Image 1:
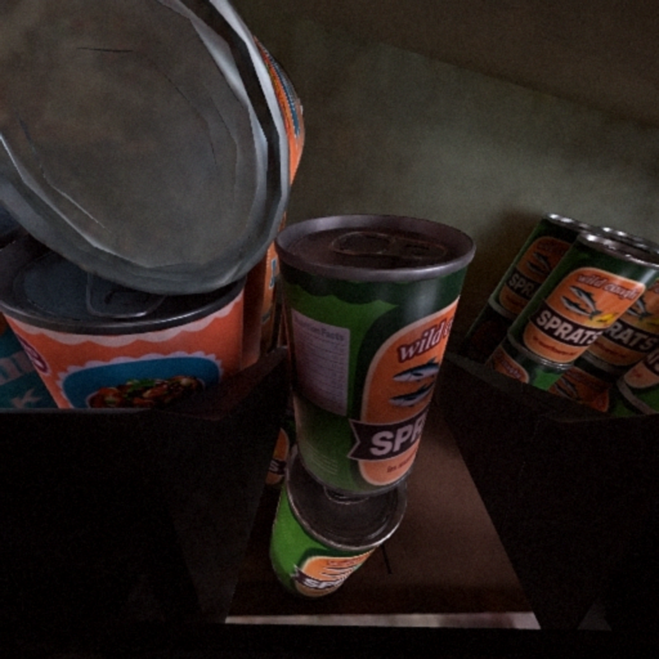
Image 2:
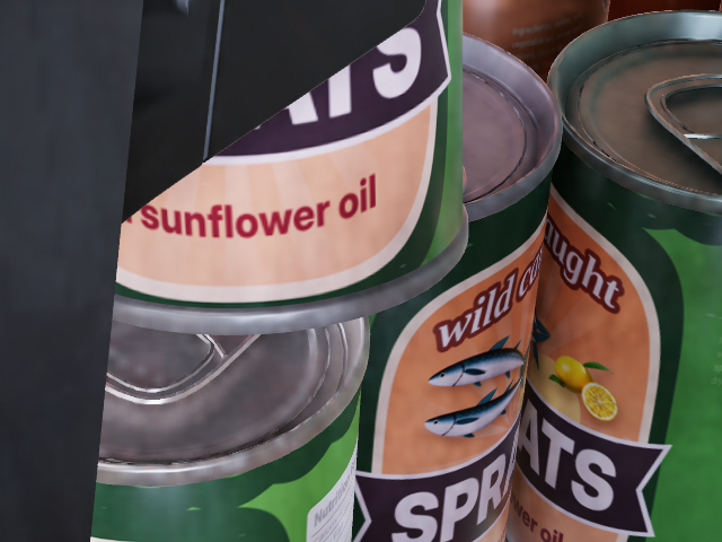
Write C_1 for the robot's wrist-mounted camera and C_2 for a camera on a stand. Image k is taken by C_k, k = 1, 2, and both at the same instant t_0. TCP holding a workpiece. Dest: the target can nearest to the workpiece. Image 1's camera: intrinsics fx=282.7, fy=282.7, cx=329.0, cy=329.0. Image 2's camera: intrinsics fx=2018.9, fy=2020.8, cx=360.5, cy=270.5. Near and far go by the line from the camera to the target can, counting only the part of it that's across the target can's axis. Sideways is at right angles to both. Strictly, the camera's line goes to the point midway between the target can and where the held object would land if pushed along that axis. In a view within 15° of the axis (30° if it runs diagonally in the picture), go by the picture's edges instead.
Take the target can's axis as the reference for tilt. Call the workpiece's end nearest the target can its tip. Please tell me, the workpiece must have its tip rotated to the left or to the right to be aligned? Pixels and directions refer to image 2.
To the left.
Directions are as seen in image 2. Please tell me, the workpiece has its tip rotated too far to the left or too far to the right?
Too far to the right.
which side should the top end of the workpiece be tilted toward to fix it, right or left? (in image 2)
right
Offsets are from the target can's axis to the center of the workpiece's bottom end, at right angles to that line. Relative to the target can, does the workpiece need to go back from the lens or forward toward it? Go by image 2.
Forward toward the lens, 5.3 mm.
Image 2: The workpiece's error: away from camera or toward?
Away from the camera.
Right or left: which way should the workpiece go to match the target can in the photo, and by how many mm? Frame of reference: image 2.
Left, 11.9 mm
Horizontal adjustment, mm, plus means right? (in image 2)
-11.9 mm
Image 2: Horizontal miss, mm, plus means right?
11.9 mm
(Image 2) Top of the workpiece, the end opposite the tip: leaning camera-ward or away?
Away
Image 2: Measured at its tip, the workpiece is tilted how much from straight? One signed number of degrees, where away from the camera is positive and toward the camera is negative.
-12°
